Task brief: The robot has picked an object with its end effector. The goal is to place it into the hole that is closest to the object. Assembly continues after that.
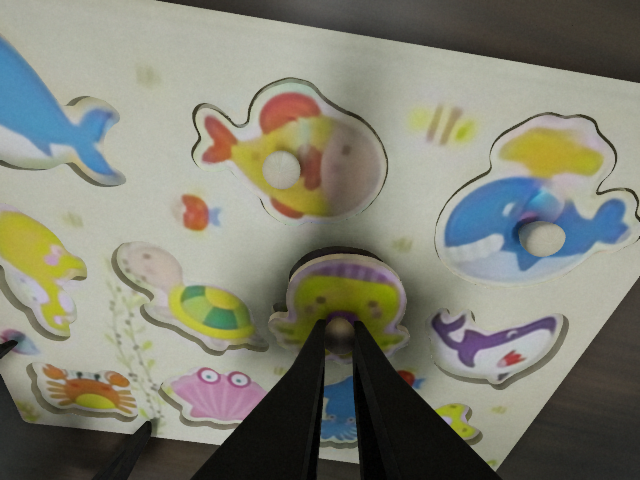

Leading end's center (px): (341, 315)
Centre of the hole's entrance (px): (338, 306)
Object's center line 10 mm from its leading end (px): (341, 334)
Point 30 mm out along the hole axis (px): (340, 358)
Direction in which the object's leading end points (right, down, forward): [0.04, -0.47, 0.88]
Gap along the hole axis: 12.5 mm
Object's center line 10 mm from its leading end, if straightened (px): (342, 333)
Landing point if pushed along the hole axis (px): (340, 297)
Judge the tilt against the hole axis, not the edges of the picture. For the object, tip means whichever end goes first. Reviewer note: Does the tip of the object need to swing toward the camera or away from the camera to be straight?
The tip needs to swing 4° away from the camera.
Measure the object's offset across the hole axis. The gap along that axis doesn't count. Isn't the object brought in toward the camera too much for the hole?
Yes
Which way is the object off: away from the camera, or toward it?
toward
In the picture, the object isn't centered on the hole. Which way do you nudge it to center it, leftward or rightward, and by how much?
Leftward, 1.2 mm
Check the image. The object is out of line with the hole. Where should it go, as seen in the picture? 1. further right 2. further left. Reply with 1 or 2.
2
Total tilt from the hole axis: 4 degrees
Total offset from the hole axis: 5.0 mm
